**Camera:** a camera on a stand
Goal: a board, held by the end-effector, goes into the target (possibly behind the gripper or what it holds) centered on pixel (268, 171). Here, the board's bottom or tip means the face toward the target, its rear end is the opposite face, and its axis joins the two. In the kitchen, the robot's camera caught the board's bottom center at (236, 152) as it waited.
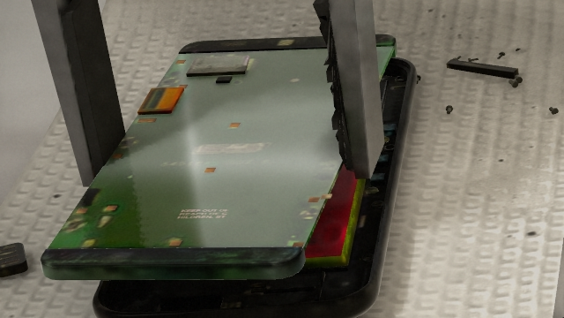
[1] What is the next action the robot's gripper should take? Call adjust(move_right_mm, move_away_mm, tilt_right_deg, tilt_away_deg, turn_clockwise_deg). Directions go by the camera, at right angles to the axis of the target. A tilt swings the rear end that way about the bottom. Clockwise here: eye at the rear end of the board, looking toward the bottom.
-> adjust(7.4, 9.8, -1, -1, -5)
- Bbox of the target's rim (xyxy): [88, 54, 414, 316]
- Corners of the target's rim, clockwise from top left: (189, 73), (414, 54), (369, 299), (88, 316)
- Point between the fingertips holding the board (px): (232, 161)
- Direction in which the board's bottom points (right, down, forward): [0.14, 0.89, 0.43]
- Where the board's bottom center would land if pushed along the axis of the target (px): (243, 193)
